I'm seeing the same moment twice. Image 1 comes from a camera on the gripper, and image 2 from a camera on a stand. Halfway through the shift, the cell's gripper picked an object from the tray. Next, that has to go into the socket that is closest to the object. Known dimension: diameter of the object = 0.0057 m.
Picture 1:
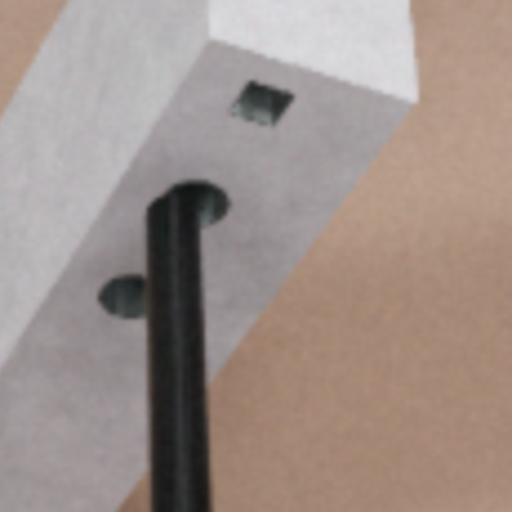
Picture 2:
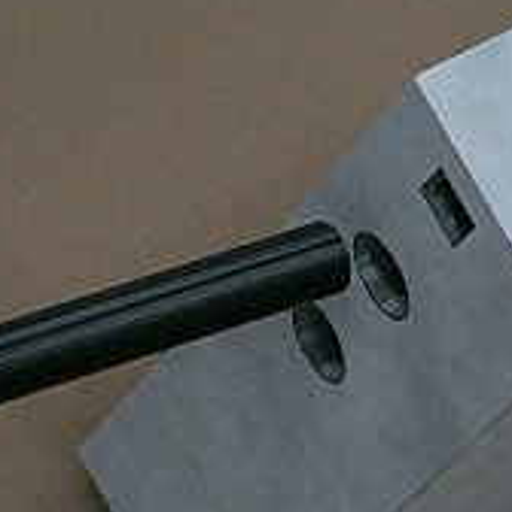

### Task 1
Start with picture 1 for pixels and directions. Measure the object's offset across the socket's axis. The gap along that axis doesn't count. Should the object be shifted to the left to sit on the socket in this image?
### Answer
No
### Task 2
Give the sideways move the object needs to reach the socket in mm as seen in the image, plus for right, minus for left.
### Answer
+2.4 mm
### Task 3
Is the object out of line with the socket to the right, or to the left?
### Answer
left
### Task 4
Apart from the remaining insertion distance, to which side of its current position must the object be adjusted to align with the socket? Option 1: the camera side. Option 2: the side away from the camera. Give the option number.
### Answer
2
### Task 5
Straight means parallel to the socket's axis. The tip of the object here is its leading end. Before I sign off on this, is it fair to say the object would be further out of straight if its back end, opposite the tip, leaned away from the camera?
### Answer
No
